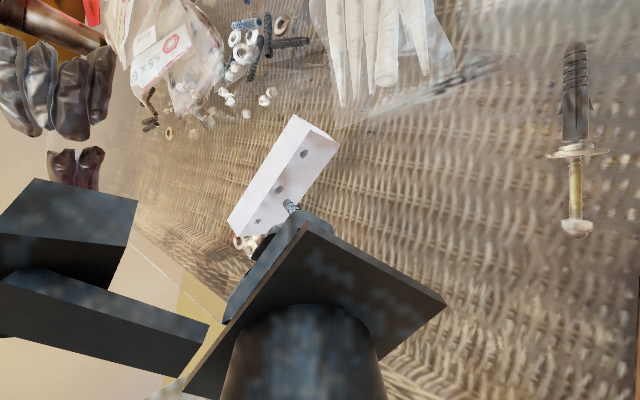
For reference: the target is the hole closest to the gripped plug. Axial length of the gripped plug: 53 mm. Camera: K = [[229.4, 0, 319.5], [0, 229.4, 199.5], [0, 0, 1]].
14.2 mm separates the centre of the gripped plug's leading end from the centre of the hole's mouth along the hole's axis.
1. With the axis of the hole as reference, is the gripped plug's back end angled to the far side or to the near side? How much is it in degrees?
Hard to tell from this view: somewhere between 8° to the near side and 20° to the far side. I'd look again from closer, or from another side.
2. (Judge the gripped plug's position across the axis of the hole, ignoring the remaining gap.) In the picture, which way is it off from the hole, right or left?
left
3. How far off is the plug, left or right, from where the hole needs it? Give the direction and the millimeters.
2.0 mm left
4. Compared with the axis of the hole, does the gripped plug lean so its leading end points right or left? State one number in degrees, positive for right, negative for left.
0
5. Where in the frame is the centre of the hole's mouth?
[279, 190]
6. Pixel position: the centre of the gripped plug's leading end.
[285, 201]
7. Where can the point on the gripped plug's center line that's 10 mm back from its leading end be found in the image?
[292, 209]
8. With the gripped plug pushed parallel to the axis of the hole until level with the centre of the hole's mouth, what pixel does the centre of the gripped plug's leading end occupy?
[277, 191]
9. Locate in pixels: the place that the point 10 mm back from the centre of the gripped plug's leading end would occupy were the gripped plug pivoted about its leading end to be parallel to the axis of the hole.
[292, 209]
